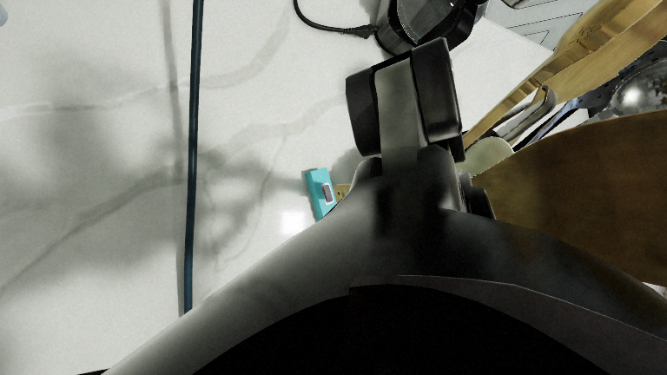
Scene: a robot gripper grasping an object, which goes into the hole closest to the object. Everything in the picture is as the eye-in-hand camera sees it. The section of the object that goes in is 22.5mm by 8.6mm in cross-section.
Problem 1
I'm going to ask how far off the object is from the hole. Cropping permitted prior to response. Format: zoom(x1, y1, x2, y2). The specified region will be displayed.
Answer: zoom(280, 130, 380, 230)
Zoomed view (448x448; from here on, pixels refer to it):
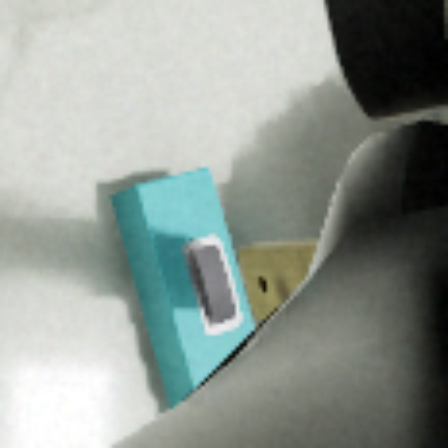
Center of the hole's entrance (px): (213, 284)
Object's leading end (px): (255, 280)
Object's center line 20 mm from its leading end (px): (284, 280)
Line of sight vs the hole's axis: 22.6°
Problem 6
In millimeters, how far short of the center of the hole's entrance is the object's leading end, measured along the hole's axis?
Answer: Hard to tell from this far: roughly 10 to 47 mm. A closer look would settle it.
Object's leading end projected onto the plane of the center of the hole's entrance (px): (217, 284)
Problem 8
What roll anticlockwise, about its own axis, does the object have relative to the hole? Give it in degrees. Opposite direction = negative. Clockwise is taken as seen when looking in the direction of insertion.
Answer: 0.2
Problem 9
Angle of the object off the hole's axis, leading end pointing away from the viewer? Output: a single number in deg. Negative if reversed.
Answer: 0.4
